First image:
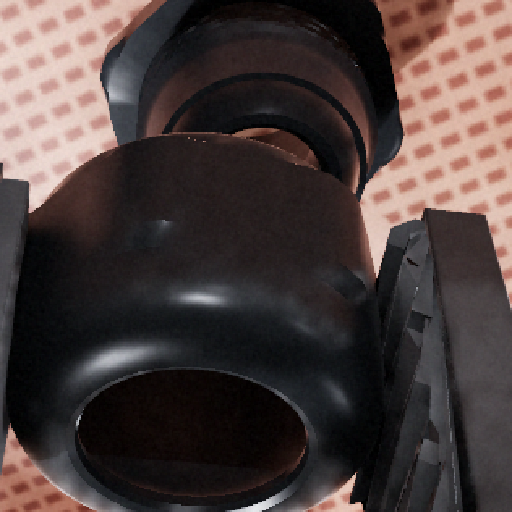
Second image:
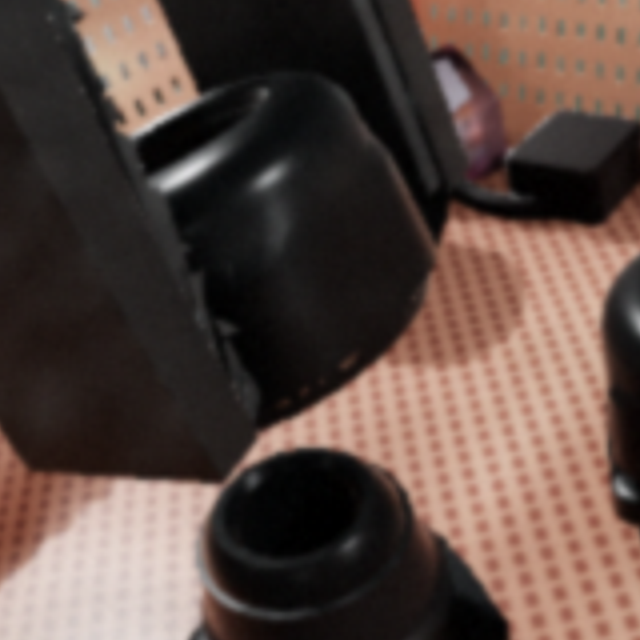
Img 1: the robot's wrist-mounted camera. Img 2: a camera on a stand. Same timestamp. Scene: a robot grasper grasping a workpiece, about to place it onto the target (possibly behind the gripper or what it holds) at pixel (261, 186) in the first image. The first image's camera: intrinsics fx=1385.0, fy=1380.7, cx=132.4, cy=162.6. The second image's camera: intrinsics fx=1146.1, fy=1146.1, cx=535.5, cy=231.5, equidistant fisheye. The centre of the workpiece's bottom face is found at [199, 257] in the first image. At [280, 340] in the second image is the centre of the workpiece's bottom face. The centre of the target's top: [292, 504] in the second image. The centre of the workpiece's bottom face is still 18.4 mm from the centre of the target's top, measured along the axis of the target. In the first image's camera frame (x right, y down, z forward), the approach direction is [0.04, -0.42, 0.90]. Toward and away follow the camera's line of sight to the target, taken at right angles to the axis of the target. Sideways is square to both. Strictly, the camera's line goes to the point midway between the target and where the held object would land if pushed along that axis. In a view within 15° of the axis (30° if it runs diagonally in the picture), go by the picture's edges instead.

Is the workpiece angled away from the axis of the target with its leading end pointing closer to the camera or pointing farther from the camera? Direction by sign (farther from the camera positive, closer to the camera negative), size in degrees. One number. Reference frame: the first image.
-16
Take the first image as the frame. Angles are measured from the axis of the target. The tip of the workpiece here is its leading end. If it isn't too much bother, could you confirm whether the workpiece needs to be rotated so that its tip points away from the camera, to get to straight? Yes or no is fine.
Yes
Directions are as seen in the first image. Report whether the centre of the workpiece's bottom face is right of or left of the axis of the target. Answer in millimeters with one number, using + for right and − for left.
-8
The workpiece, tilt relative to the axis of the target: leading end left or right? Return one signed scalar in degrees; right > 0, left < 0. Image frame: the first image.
3
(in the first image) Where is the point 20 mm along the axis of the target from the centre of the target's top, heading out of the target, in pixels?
[270, 265]
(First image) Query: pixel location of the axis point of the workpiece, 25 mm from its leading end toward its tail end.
[191, 436]
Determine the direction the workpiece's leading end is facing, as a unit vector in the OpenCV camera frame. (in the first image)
[0.06, -0.66, 0.75]
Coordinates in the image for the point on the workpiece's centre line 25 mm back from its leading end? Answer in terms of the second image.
[173, 150]
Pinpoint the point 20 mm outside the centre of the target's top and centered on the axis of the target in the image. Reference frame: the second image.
[247, 373]
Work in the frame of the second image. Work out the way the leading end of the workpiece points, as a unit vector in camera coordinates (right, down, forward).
[0.37, 0.83, 0.41]
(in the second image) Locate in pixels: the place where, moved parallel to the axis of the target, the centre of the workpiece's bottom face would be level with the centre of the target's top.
[317, 459]
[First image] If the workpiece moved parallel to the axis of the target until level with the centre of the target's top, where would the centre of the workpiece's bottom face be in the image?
[198, 186]
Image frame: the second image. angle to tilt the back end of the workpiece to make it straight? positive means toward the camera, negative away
+11°
